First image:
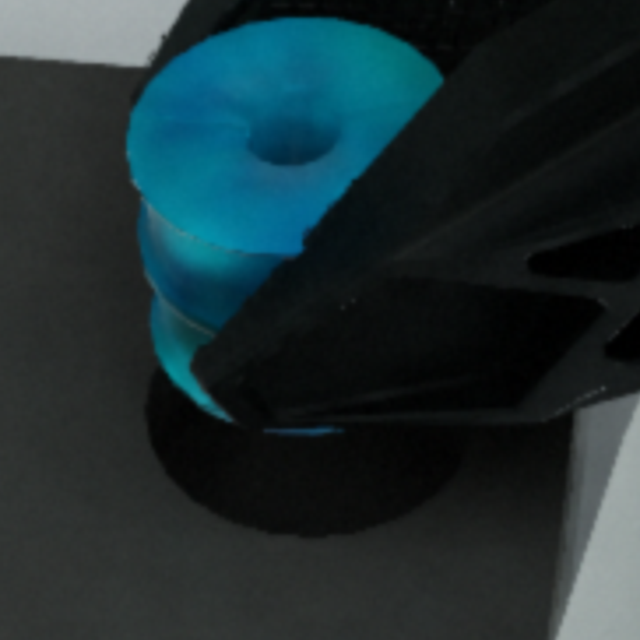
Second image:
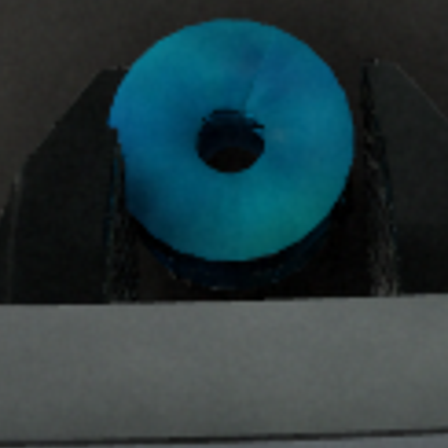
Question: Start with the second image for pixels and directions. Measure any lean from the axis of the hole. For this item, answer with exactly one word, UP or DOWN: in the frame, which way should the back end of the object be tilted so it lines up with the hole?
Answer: DOWN

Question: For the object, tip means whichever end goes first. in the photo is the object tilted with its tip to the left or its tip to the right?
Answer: left

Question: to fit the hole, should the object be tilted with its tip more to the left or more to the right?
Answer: right
